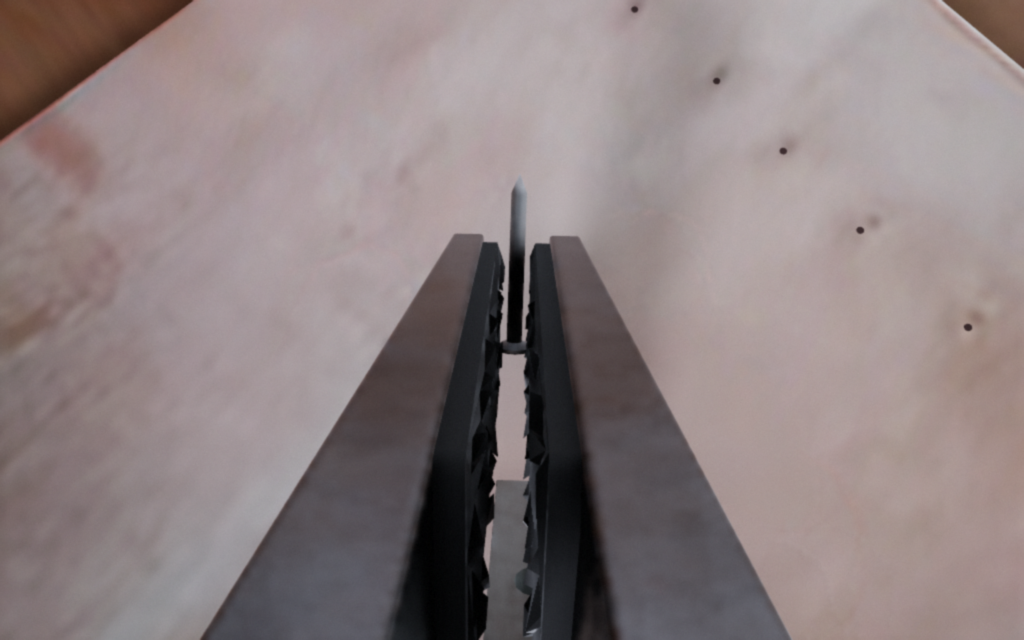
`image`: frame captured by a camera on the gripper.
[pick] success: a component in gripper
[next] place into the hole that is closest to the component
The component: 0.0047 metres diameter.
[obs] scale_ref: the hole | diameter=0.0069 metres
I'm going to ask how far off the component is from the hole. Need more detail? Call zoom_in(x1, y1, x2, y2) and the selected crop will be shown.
zoom_in(270, 10, 900, 640)
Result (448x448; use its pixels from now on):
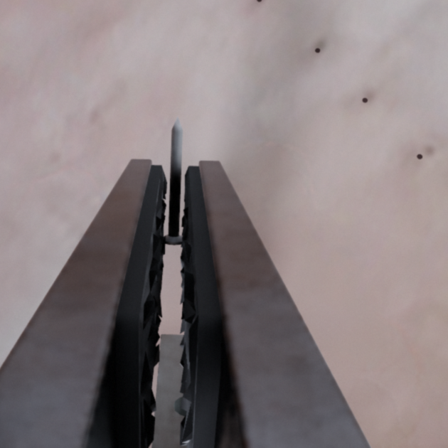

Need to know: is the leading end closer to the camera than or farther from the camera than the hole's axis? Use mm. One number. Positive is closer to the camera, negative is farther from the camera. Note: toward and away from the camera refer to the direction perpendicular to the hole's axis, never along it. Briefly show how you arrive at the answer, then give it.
Leading end at (173, 242), hole at (190, 406)
Gap along the axis ≈ 32.2 mm
Pushed straight in, it lands at (170, 387)
Its miss has a component of 17.9 px farther from the camera
Scale that way ≈ 2.97 px/mm
Offset = 17.9 / 2.97 = 6.0 mm
=> -6.0

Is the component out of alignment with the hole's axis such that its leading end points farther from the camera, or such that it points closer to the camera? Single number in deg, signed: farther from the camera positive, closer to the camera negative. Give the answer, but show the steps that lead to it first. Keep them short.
If it were straight, the component would be seen about 74° from end-on
It's seen about 74° from end-on
Its tail end leans 74 - 74 = 0°
=> 0

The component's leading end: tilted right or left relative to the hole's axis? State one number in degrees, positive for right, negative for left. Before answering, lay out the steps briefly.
Leading end at (173, 242)
20 mm back along its center line: (176, 138)
If it were straight, that would be at (175, 138)
The difference has a component of 1.7 px right
At about 5.38 px/mm, that's 1.7 / 5.38 = 0.3 mm
Its tail end leans asin(0.3 / 20) = 1° that way, so its leading end points left
=> -1
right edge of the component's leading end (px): (185, 242)
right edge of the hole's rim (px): (207, 406)
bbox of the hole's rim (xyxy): [173, 395, 207, 417]
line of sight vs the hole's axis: 54 degrees
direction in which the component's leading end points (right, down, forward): [-0.03, 0.97, 0.23]
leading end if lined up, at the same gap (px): (195, 251)
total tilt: 1 degree
